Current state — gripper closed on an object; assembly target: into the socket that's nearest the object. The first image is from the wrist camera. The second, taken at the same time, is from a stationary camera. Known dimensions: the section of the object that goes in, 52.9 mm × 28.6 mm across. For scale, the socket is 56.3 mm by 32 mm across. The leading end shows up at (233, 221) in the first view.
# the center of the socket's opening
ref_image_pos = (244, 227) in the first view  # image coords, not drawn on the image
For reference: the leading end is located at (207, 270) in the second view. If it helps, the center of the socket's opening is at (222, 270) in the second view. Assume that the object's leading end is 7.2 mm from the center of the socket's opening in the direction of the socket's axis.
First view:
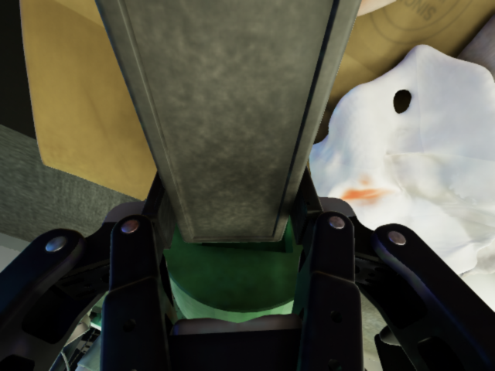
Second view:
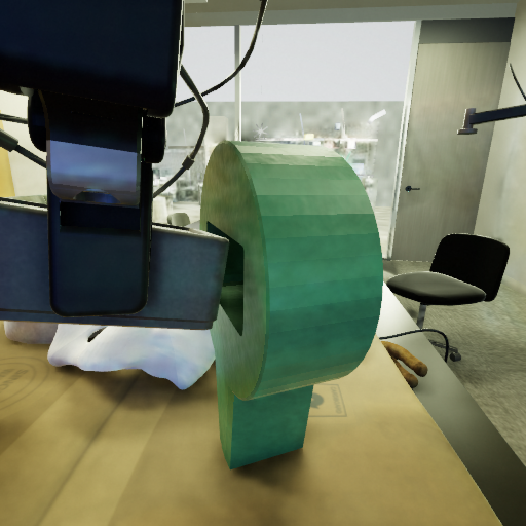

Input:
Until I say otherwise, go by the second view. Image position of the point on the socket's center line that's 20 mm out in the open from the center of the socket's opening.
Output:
(169, 275)

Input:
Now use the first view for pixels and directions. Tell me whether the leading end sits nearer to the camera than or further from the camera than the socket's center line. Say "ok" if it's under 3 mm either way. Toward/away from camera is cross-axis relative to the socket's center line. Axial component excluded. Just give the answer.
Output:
ok

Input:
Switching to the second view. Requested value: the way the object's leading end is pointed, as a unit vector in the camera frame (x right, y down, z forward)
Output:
[0.92, 0.12, 0.38]

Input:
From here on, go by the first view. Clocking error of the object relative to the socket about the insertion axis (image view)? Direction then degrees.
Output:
CCW 6 deg

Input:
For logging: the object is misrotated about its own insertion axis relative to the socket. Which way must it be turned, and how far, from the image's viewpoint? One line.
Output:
clockwise 6 degrees

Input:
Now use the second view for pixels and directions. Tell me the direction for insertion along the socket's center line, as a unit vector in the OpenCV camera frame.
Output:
[0.93, -0.07, 0.35]

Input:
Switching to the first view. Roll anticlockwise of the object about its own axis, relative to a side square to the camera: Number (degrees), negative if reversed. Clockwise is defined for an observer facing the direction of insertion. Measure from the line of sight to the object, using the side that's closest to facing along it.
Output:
-1

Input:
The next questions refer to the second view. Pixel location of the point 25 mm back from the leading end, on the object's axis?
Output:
(135, 262)

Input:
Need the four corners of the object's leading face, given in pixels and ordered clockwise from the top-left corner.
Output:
(200, 229), (232, 239), (217, 330), (190, 291)

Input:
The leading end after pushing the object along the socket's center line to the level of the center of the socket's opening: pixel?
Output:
(226, 269)

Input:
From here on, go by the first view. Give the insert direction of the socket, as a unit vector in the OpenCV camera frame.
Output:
[-0.04, 0.79, 0.61]

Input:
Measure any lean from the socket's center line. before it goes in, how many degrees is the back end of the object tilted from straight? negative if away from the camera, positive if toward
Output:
+12°

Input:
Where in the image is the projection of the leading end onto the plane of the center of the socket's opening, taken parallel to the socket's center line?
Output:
(233, 229)

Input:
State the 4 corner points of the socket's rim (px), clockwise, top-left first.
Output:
(204, 205), (288, 212), (293, 253), (191, 245)

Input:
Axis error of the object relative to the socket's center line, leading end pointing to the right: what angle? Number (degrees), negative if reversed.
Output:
0

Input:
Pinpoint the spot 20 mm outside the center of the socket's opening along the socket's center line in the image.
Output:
(245, 202)

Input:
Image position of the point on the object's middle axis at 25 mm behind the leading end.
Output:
(232, 194)

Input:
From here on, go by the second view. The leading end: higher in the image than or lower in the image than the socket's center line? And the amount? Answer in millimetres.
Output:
0 mm
